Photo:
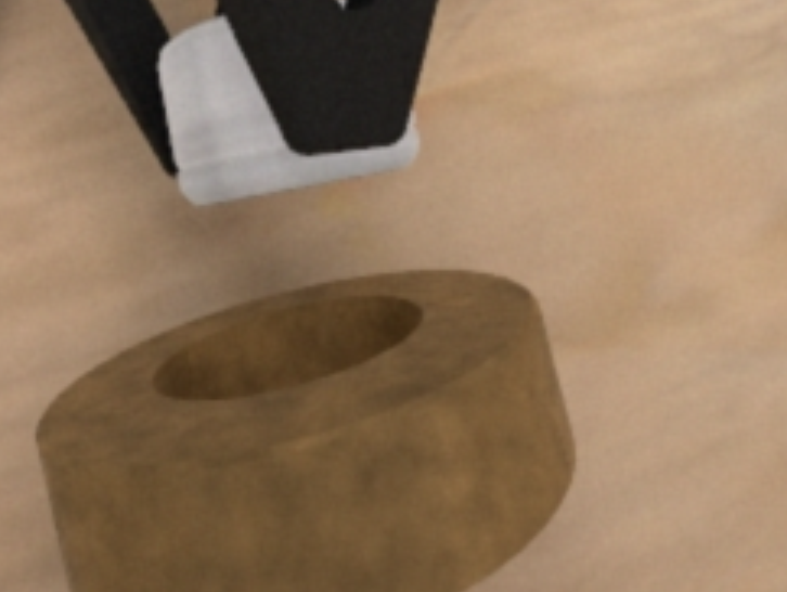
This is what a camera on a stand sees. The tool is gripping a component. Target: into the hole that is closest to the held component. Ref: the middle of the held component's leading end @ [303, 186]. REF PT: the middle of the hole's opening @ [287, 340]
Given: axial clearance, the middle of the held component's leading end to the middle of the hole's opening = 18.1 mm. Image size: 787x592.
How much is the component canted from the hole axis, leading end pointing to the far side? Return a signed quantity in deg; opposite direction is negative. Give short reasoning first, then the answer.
If it were straight, the component would be seen about 87° from end-on
It's seen about 89° from end-on
Its rear end leans 89 - 87 = 2° to the far side, so its leading end points to the near side
Answer: -2

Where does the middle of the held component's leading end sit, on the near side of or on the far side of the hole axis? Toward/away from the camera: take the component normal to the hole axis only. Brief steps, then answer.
Leading end at [303, 186], hole at [287, 340]
Gap along the axis ≈ 18.1 mm
Pushed straight in, it lands at [335, 318]
Its miss has a component of 8.9 px to the far side
Scale that way ≈ 2.03 px/mm
Offset = 8.9 / 2.03 = 4.4 mm
Answer: Far side

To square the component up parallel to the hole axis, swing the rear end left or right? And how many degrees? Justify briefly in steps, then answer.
Leading end at [303, 186]
10 mm back along its center line: [289, 113]
If it were straight, that would be at [285, 114]
The difference has a component of 4.1 px right
At about 7.37 px/mm, that's 4.1 / 7.37 = 0.6 mm
Its rear end leans asin(0.6 / 10) = 3° that way, so its leading end points left
Answer: Left, 3°
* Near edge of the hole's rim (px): [292, 386]
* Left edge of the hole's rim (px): [153, 374]
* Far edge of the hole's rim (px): [284, 309]
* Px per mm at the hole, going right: 7.9
